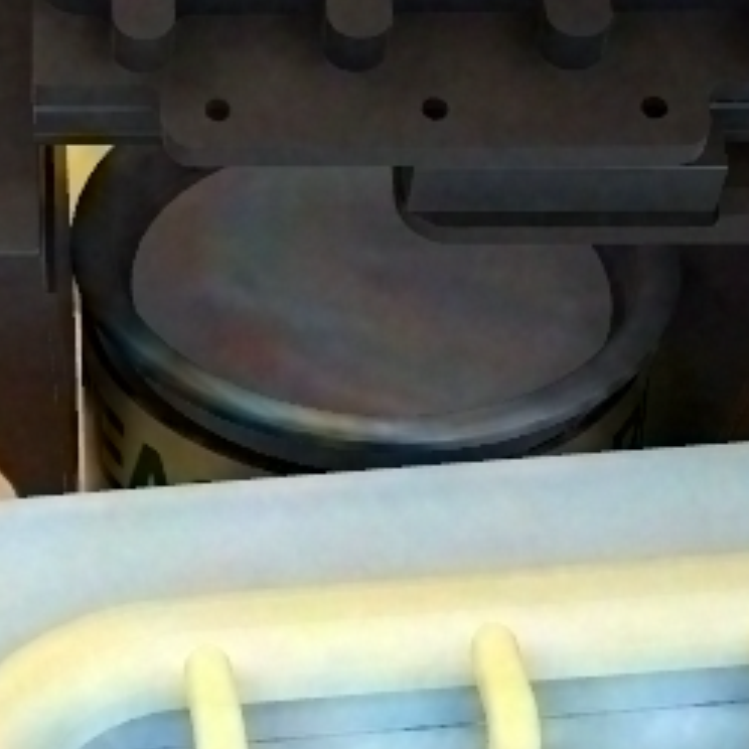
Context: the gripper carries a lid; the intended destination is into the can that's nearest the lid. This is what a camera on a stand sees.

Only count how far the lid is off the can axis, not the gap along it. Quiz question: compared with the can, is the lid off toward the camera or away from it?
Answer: Toward it
